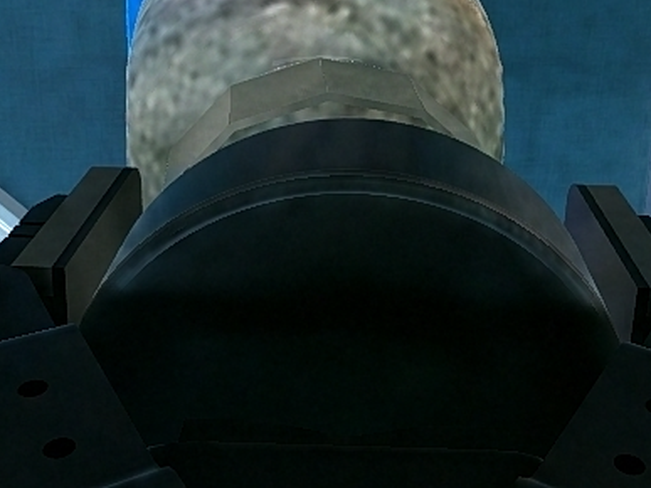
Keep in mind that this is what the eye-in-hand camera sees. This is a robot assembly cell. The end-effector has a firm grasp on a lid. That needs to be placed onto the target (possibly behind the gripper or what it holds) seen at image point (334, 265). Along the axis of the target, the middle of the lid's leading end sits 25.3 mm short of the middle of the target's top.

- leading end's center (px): (350, 346)
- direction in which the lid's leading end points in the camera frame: [-0.02, -0.29, 0.96]
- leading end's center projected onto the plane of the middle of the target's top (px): (332, 251)
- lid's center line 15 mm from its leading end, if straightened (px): (364, 422)
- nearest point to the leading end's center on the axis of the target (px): (353, 362)

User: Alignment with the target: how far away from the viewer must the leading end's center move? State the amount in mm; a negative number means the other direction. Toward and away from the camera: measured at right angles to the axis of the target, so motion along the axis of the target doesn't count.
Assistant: 3

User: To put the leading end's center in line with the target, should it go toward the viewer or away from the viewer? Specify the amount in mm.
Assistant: away, 3 mm

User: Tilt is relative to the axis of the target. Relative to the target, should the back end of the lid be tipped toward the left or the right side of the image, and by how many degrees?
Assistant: Toward the right side, 7 degrees

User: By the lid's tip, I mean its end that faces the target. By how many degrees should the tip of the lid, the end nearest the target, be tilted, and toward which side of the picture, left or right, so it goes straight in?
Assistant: 7° to the left

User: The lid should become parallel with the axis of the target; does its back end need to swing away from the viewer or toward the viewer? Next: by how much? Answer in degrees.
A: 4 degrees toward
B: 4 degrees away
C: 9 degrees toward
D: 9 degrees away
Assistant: B
